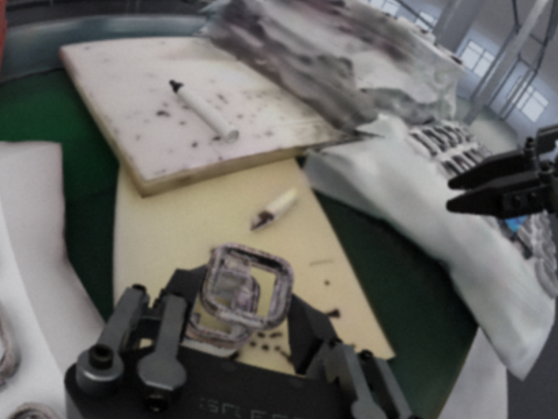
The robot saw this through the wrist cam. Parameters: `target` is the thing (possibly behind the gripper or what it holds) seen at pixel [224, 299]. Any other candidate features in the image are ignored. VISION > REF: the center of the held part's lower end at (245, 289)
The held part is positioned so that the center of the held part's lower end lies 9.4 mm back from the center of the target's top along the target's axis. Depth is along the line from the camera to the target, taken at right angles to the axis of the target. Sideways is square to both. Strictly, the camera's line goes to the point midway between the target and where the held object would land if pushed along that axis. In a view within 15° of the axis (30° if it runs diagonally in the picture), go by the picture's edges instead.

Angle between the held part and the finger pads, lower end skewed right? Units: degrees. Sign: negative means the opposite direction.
0.0
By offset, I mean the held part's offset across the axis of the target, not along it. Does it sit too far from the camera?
Yes.
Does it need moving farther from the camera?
No.
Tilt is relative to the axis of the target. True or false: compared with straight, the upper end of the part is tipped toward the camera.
True
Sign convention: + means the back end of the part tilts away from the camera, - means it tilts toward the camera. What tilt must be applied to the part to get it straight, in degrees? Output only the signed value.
+10.9
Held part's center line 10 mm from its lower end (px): (250, 282)
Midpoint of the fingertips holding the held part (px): (247, 283)
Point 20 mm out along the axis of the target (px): (232, 281)
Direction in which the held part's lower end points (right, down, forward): [-0.25, 0.47, 0.85]
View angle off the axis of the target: 31.2°
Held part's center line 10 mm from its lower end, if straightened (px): (251, 279)
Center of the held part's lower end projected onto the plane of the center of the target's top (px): (241, 297)
